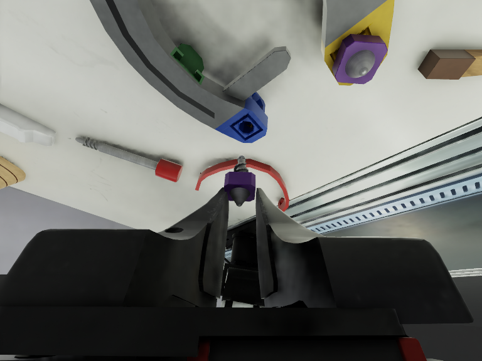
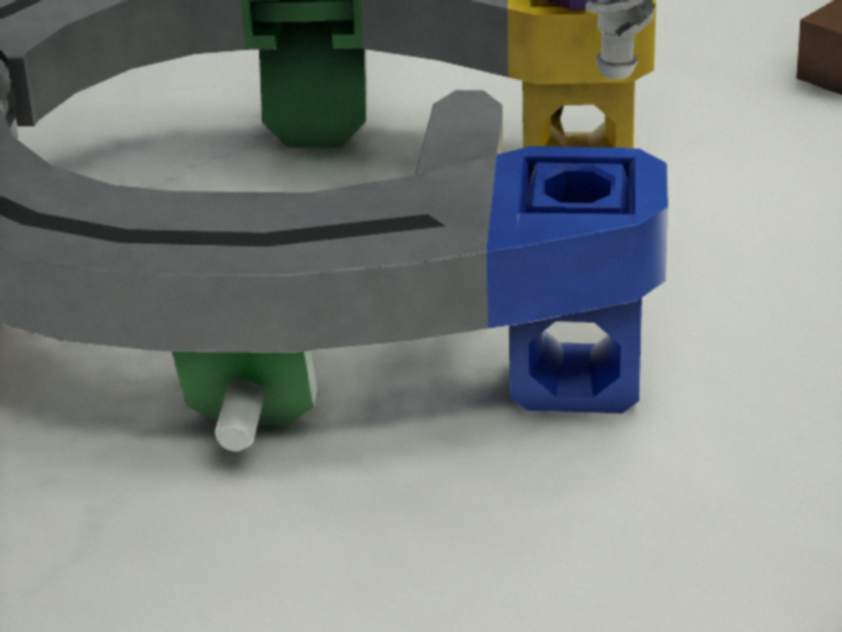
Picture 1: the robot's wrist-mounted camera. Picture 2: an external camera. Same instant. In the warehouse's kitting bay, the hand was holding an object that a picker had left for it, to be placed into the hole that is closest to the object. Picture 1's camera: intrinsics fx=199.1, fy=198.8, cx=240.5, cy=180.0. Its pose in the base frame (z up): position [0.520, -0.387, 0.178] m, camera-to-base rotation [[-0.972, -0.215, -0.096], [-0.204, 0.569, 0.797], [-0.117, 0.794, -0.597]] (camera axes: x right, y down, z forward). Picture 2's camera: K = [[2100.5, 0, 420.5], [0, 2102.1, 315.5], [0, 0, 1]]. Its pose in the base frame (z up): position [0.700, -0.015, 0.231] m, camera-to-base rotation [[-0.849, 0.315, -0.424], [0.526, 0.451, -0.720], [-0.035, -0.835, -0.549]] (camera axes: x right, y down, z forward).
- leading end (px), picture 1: x=241, y=157
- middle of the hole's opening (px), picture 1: x=246, y=128
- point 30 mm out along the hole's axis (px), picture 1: x=242, y=153
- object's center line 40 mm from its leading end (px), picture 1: x=239, y=200
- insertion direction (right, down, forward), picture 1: [0.12, -0.79, 0.60]
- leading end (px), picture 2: x=615, y=74
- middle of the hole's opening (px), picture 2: x=577, y=183
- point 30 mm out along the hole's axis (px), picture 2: x=578, y=30
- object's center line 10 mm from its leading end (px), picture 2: x=619, y=18
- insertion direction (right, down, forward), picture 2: [0.04, 0.84, 0.55]
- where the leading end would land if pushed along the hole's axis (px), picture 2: x=613, y=203
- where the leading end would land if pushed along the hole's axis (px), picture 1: x=245, y=136

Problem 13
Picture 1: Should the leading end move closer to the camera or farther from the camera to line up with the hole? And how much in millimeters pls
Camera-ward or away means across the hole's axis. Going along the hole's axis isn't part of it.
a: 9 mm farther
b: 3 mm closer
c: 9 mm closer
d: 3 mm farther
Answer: c

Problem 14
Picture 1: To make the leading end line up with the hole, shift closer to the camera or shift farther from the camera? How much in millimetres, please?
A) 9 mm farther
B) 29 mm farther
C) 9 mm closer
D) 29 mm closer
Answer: C

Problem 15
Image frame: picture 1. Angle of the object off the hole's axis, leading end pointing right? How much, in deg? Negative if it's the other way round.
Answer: -4

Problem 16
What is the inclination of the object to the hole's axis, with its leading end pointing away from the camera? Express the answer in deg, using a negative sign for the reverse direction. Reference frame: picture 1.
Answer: +1

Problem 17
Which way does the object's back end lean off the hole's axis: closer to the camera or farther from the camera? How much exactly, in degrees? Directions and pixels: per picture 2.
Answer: farther, 3°

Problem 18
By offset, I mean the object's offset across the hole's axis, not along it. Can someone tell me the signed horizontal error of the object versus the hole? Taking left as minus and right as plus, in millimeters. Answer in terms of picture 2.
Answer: +6 mm

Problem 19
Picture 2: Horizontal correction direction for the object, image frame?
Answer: left

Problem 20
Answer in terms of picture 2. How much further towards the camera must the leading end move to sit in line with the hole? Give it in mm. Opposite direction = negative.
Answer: -7

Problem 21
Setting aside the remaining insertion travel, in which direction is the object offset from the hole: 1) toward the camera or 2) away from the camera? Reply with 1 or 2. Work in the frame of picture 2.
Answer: 1
